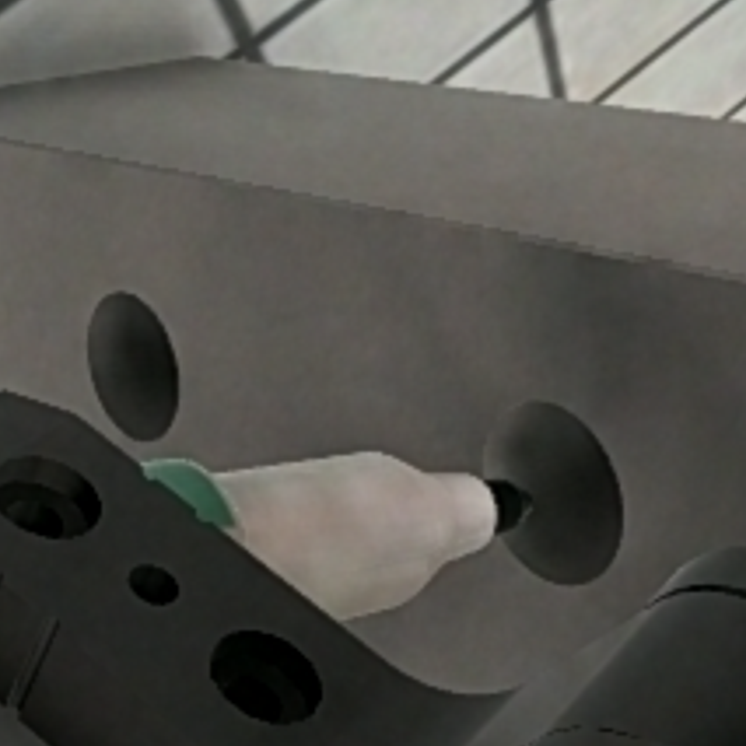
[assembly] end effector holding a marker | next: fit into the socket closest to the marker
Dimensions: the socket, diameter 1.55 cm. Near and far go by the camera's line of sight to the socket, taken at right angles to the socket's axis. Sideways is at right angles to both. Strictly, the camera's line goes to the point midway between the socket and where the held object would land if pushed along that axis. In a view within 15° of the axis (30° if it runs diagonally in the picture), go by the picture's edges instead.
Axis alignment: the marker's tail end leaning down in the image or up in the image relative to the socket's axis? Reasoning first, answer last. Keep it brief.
Leading end at (528, 500)
20 mm back along its center line: (344, 536)
If it were straight, that would be at (349, 570)
The difference has a component of 33.7 px up in the image
At about 13.38 px/mm, that's 33.7 / 13.38 = 2.5 mm
Its tail end leans asin(2.5 / 20) = 7° that way, so its leading end points down in the image
Answer: Up
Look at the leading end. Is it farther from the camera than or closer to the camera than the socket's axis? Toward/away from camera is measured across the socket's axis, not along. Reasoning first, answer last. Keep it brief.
Leading end at (528, 500), socket at (550, 493)
Gap along the axis ≈ 0.4 mm
Pushed straight in, it lands at (531, 498)
Its miss has a component of 19.4 px farther from the camera
Scale that way ≈ 8.41 px/mm
Offset = 19.4 / 8.41 = 2.3 mm
Answer: Farther
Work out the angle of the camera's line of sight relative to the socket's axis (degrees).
46 degrees
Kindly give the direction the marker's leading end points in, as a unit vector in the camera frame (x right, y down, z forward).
[0.73, -0.03, 0.68]
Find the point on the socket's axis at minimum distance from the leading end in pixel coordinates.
(547, 494)
